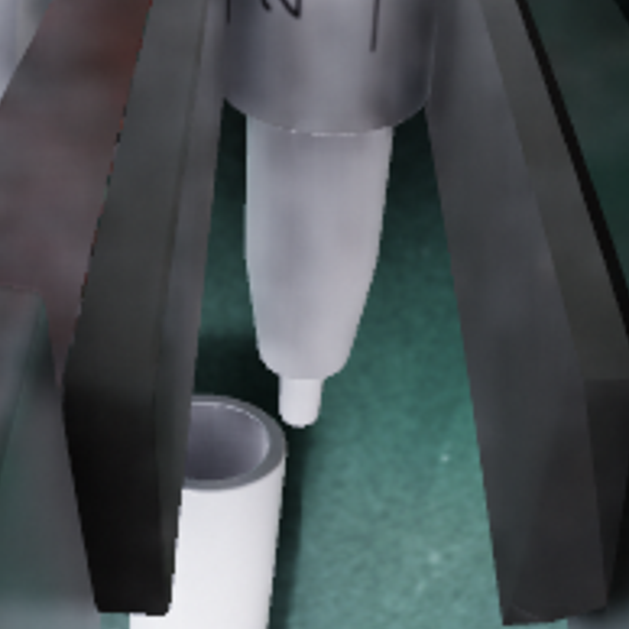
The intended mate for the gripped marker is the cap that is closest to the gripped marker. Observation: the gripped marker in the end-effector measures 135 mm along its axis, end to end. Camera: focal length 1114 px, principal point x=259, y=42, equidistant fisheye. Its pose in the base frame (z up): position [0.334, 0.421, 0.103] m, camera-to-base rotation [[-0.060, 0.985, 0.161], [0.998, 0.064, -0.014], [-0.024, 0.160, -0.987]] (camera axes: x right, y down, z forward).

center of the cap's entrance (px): x=205, y=439
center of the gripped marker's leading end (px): x=298, y=422
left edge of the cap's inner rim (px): x=144, y=434
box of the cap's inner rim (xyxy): [144, 403, 267, 479]
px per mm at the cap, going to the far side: 6.7
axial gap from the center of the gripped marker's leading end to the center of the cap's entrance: 6.1 mm
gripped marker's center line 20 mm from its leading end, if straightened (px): x=317, y=214
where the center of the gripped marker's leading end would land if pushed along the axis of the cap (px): x=293, y=475
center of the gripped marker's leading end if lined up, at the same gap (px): x=208, y=386
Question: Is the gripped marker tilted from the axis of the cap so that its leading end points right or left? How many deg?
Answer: 1° right
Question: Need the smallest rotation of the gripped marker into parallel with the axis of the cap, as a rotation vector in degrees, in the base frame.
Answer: [0, -7, -1]
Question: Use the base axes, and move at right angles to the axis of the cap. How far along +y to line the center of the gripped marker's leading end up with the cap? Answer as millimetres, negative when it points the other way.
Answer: -8.0
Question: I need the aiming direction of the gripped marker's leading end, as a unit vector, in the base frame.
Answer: [0.96, 0.02, -0.27]
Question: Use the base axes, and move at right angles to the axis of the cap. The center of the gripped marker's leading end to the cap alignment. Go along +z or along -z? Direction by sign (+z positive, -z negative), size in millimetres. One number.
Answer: -4.3
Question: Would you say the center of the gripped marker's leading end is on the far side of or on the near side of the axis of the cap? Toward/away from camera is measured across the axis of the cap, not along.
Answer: near side
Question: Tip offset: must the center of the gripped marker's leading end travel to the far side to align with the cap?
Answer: yes
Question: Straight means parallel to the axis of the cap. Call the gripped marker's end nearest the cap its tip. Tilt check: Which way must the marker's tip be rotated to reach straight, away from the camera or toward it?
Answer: The tip must be rotated 7° toward the camera.
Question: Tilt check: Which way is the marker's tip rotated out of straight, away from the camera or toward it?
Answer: The tip is rotated 7° away from the camera.
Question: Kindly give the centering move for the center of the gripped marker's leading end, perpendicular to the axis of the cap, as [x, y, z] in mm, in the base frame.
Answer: [-0.7, -8.0, -4.3]
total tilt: 7°
